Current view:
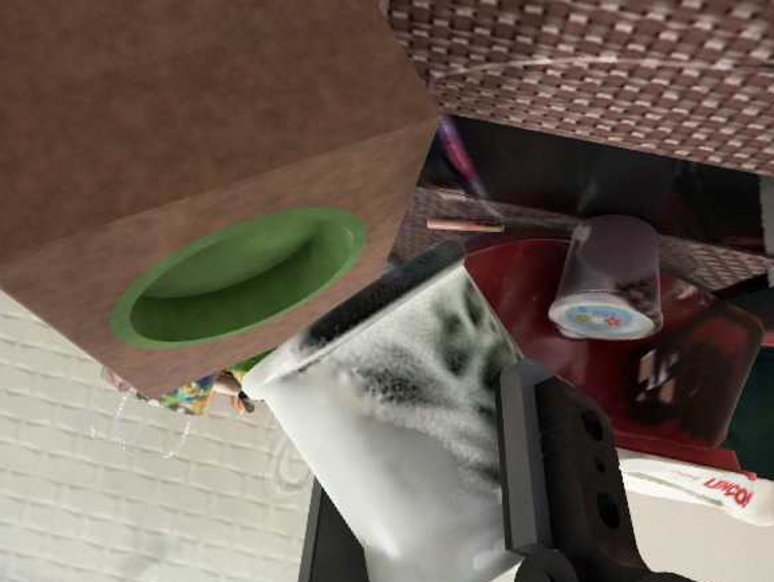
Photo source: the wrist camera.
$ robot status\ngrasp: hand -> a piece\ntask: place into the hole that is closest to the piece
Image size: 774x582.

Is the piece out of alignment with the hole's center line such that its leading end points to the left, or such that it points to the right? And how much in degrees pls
Left, 9°
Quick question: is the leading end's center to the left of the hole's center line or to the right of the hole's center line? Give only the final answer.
Right
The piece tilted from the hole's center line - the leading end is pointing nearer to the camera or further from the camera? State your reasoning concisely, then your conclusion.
If it were straight, the piece would be seen about 75° from end-on
It's seen about 87° from end-on
Its rear end leans 87 - 75 = 12° further from the camera, so its leading end points nearer to the camera
=> Nearer
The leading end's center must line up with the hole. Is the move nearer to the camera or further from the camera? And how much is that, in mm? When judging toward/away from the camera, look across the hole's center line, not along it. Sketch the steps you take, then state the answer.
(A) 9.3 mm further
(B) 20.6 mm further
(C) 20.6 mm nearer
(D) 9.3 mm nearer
Leading end at [349, 309], hole at [250, 286]
Gap along the axis ≈ 24.5 mm
Pushed straight in, it lands at [309, 227]
Its miss has a component of 29.9 px nearer to the camera
Scale that way ≈ 1.45 px/mm
Offset = 29.9 / 1.45 = 20.6 mm
=> B
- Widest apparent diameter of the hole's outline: 239 px
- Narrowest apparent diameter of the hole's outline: 90 px
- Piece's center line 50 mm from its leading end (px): [461, 474]
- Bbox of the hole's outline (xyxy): [129, 219, 353, 341]
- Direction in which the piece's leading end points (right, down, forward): [-0.56, -0.83, 0.00]
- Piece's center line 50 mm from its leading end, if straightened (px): [442, 496]
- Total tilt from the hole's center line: 14°
